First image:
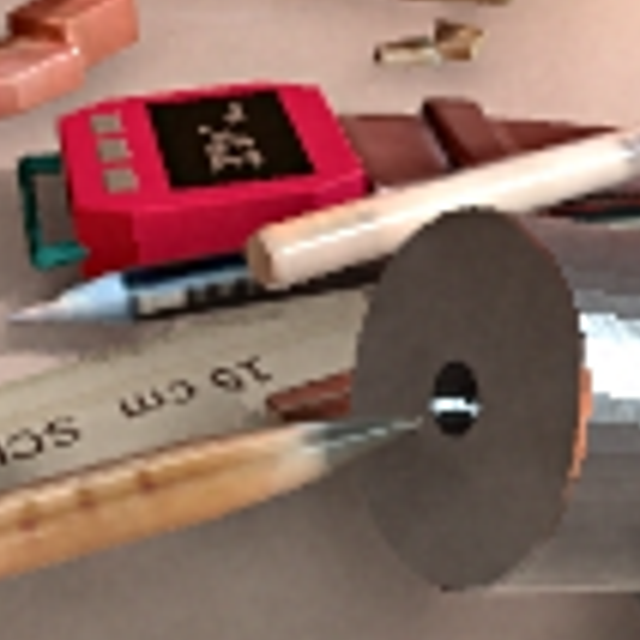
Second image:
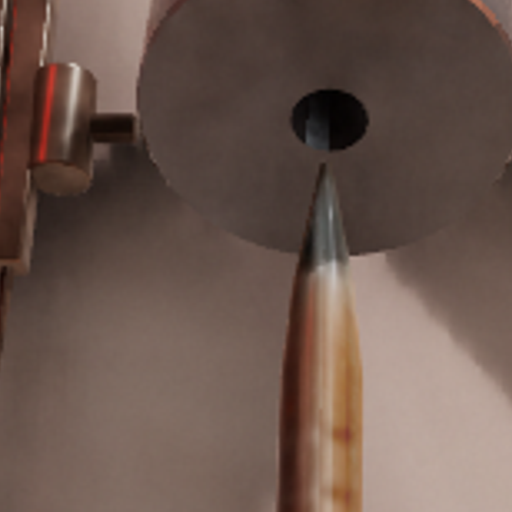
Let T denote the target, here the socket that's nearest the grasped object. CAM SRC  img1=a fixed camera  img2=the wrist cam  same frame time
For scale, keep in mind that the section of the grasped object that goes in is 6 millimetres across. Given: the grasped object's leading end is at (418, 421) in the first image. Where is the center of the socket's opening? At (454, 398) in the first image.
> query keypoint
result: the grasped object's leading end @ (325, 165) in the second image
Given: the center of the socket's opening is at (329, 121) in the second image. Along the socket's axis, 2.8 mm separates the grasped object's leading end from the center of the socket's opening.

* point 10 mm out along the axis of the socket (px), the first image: (365, 393)
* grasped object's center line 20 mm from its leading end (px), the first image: (219, 474)
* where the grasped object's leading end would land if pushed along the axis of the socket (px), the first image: (442, 422)
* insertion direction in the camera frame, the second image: [0.03, -0.80, 0.60]

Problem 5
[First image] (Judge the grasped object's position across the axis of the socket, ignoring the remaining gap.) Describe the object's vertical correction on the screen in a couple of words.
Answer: Move it up

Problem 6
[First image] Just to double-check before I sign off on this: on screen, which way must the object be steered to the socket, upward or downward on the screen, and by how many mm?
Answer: Upward, 2 mm
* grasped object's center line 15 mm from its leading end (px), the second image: (322, 312)

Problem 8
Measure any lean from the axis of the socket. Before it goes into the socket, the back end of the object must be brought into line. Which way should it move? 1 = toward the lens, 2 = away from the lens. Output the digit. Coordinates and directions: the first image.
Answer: 1

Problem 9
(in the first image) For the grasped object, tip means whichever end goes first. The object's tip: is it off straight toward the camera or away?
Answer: Toward, by 10.3°.
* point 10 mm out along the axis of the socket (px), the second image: (327, 194)

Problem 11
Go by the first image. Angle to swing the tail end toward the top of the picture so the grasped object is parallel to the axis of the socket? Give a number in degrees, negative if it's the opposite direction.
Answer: 15.6

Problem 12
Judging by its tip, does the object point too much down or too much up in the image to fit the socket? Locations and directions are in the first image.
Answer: up
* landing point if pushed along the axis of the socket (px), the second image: (326, 145)

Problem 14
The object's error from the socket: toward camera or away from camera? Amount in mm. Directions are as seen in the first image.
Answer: Away from camera, 2 mm.

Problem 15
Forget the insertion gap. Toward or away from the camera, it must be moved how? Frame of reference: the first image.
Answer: Toward the camera

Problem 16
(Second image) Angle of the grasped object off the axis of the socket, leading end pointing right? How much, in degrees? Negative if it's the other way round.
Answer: -0.5
